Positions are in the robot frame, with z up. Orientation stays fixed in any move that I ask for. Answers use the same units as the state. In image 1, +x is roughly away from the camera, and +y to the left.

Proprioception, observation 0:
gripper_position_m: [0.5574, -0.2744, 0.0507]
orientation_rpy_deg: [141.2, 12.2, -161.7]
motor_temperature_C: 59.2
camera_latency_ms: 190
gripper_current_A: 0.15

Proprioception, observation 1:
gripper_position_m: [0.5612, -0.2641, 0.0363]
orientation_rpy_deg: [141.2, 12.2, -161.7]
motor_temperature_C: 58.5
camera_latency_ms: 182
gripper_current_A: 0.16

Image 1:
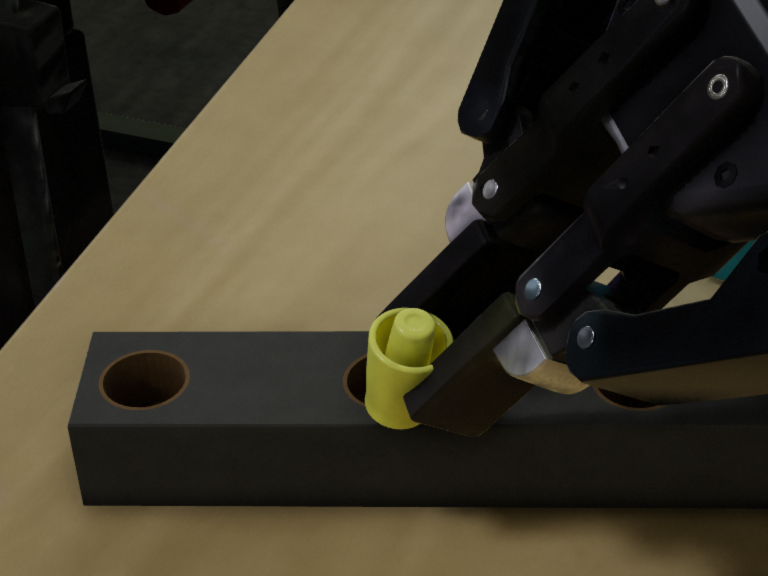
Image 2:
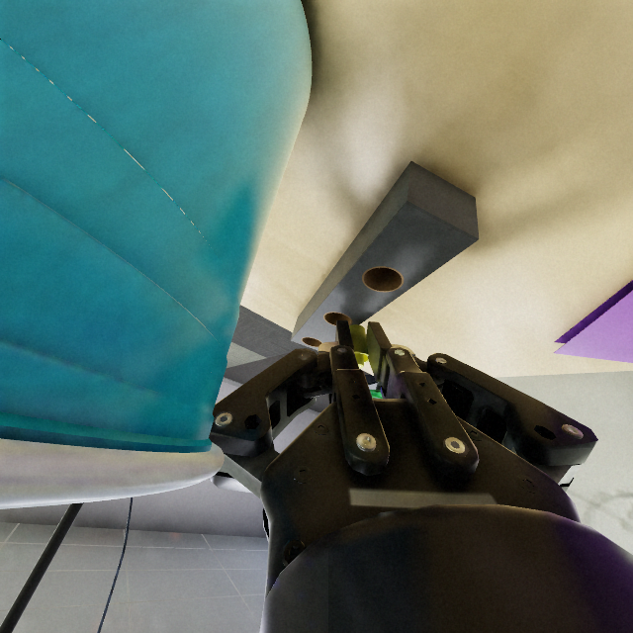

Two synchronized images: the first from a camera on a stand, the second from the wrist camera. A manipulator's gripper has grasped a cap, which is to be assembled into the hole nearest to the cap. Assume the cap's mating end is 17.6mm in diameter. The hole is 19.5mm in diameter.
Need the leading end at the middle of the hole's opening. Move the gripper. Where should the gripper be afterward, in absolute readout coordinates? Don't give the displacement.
[0.5744, -0.2616, 0.0319]

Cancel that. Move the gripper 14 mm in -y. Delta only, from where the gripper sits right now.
[0.0000, -0.0140, 0.0000]
